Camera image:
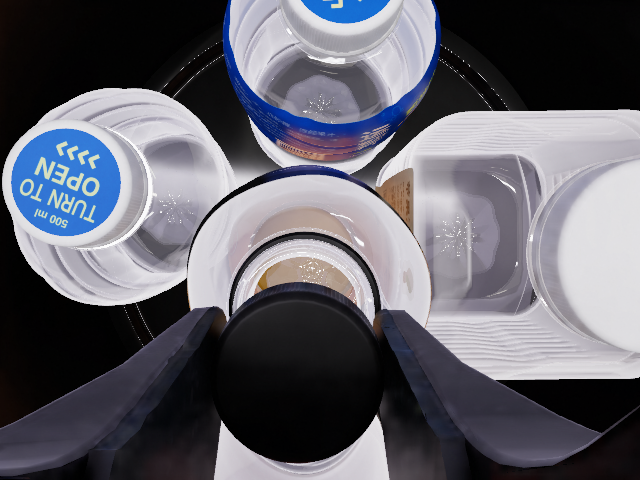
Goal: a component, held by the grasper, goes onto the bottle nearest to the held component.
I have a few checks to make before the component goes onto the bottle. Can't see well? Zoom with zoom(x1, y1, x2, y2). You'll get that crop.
zoom(120, 140, 460, 480)
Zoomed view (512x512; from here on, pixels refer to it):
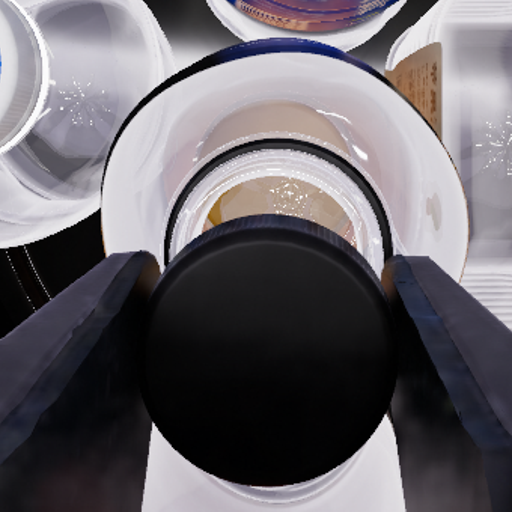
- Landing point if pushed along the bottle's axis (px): (270, 331)
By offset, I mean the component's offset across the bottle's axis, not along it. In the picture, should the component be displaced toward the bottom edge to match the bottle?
No
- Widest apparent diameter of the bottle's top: 201 px
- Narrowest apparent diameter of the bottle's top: 195 px
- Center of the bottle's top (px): (275, 263)
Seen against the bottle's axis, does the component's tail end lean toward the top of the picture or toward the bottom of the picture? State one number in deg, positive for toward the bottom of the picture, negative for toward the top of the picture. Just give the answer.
3
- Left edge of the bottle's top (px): (174, 263)
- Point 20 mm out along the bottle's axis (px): (270, 285)
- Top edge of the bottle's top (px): (275, 162)
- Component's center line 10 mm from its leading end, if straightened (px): (266, 353)
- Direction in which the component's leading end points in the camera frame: [0.00, -0.07, 1.00]
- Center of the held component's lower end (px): (269, 337)
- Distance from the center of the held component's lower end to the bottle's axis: 8.5 mm
